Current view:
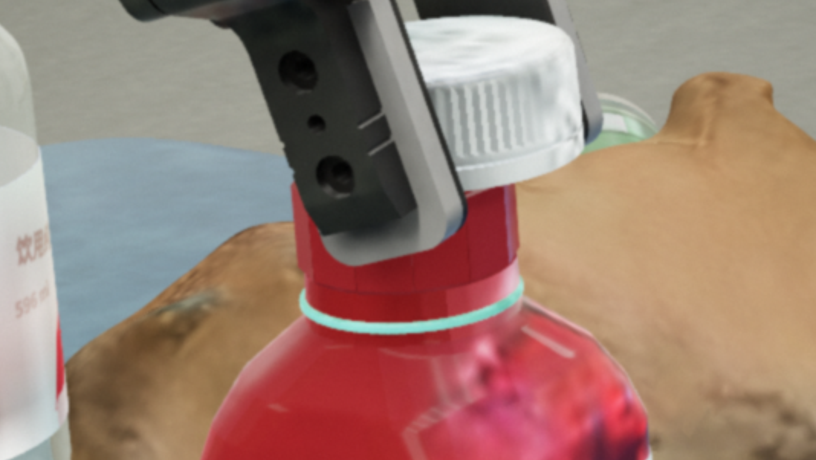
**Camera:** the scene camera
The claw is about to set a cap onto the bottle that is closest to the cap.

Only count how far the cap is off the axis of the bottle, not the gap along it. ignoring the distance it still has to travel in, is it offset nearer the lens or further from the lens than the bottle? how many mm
nearer the lens, 9.7 mm
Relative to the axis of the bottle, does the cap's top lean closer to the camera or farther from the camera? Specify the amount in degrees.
0 degrees
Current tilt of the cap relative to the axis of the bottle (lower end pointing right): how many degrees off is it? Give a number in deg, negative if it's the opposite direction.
1
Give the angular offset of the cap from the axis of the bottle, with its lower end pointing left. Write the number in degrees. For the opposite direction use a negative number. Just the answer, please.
-1
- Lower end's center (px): [451, 154]
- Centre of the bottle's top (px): [402, 175]
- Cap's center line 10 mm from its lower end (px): [445, 90]
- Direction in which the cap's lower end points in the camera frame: [0.10, 0.95, 0.30]
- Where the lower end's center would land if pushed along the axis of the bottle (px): [454, 190]
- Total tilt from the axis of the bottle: 1 degree
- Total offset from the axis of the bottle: 12.4 mm
